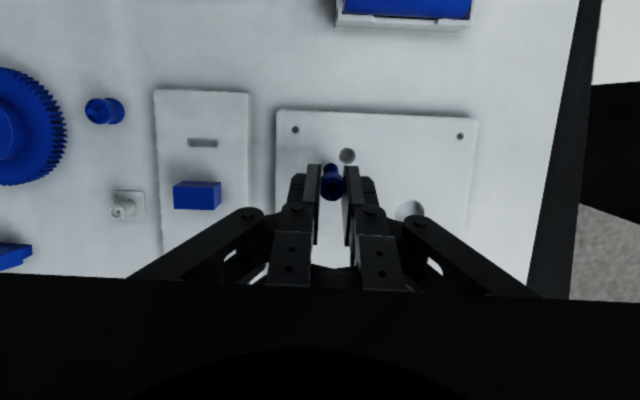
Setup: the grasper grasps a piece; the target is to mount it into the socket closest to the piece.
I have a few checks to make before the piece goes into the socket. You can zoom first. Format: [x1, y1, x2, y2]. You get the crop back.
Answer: [270, 130, 370, 230]
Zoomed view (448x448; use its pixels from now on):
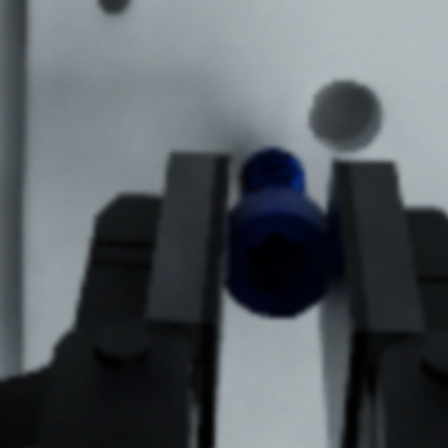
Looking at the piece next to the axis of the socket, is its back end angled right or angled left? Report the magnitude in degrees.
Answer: Left, 1.2°
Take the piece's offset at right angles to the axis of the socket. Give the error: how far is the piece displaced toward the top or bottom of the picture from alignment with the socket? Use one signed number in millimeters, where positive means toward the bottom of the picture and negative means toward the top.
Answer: +7.2 mm
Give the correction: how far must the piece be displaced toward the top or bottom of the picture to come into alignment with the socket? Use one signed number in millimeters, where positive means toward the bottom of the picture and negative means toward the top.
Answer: -7.2 mm
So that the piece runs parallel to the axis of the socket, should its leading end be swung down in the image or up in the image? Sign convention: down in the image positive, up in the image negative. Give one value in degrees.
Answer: 10.1
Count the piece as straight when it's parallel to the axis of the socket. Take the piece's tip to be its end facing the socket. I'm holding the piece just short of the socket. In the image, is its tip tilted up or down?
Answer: Up
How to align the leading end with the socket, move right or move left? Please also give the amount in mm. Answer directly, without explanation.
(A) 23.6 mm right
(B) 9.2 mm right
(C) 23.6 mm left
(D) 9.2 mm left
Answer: B
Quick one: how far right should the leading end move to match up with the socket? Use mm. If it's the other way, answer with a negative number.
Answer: 9.2
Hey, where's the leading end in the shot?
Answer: (272, 178)
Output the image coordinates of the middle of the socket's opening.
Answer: (345, 116)
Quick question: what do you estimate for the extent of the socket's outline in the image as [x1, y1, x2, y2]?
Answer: [309, 81, 381, 151]
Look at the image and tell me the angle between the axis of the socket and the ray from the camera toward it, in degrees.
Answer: 8.7°
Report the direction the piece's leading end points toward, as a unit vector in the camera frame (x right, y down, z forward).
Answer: [0.00, -0.41, 0.91]
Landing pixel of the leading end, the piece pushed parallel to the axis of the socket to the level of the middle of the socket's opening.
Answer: (270, 174)
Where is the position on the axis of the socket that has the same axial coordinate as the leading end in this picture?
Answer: (348, 119)
